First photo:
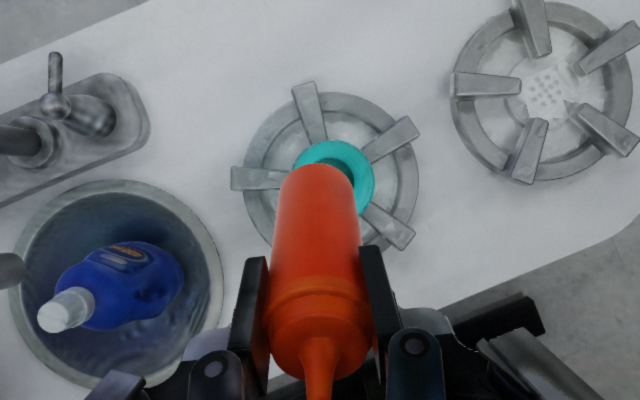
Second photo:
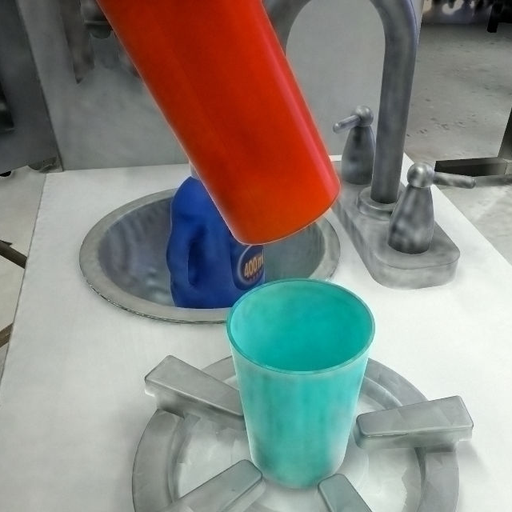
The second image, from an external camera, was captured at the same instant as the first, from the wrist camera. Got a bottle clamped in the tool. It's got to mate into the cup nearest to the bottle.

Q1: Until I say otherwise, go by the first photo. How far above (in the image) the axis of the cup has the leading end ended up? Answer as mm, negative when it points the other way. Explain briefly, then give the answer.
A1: Leading end at x=316, y=195, cup at x=332, y=182
Gap along the axis ≈ 35.2 mm
Pushed straight in, it lands at x=316, y=194
Its miss has a component of 11.4 px toward the bottom of the picture
Scale that way ≈ 1.76 px/mm
Offset = 11.4 / 1.76 = 6.5 mm
Final answer: -6.5
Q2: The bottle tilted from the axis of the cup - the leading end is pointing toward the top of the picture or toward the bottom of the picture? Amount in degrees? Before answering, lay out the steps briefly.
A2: Leading end at x=316, y=195
50 mm back along its center line: x=318, y=260
If it were straight, that would be at x=315, y=199
The difference has a component of 62.0 px toward the bottom of the picture
At about 2.71 px/mm, that's 62.0 / 2.71 = 22.9 mm
Its tail end leans asin(22.9 / 50) = 27° that way, so its leading end points toward the top of the picture
Final answer: 27 degrees up
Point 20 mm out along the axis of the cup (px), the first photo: x=333, y=182
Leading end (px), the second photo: x=287, y=210
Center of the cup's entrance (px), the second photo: x=301, y=321
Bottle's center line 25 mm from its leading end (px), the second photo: x=246, y=134
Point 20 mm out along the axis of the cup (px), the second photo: x=303, y=271
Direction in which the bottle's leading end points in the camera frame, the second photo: [0.39, 0.72, 0.57]
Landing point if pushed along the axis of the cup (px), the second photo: x=286, y=302
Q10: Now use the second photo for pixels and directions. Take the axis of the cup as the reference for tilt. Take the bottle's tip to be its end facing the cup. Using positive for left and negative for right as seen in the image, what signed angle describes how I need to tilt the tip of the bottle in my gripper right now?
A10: 27°
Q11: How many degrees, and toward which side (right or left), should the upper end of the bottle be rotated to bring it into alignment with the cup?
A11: 27° to the right
